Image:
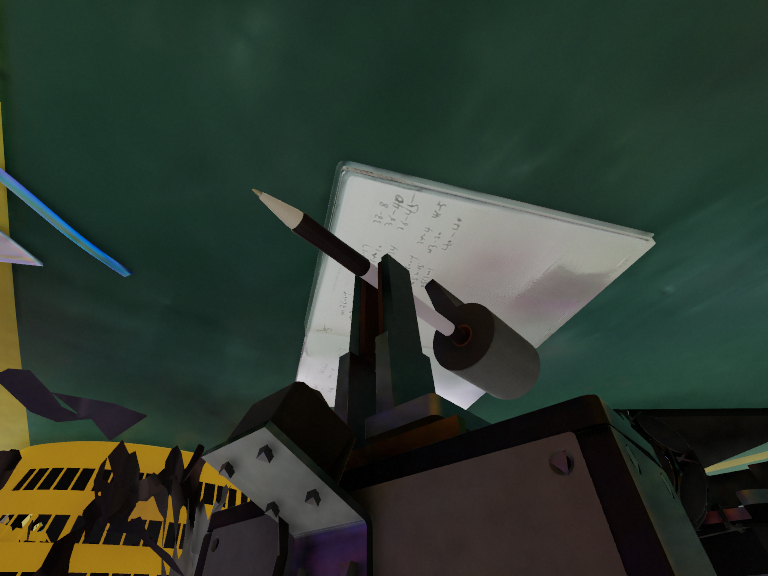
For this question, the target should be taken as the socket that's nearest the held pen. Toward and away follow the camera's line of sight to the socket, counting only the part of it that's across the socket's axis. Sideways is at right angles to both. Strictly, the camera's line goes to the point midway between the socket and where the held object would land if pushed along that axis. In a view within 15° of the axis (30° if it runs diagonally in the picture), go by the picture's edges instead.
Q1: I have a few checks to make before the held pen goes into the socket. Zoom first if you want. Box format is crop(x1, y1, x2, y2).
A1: crop(390, 280, 490, 380)
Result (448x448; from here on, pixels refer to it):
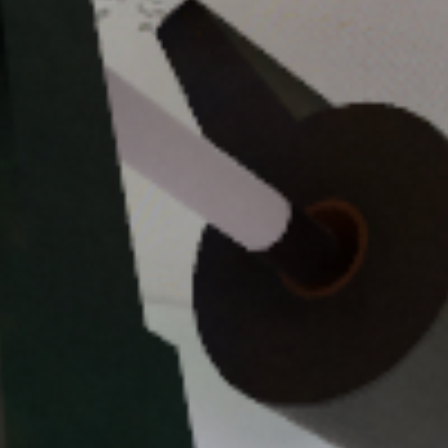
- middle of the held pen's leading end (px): (315, 258)
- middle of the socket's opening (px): (321, 248)
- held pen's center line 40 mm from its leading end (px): (125, 122)
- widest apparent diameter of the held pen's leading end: 63 px
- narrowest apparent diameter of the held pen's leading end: 48 px
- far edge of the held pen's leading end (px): (295, 244)
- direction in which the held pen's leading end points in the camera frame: [0.67, 0.47, 0.58]
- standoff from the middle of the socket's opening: 0.2 mm
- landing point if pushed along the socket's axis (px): (315, 258)
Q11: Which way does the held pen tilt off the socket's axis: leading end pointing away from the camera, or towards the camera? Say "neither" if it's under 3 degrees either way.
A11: neither
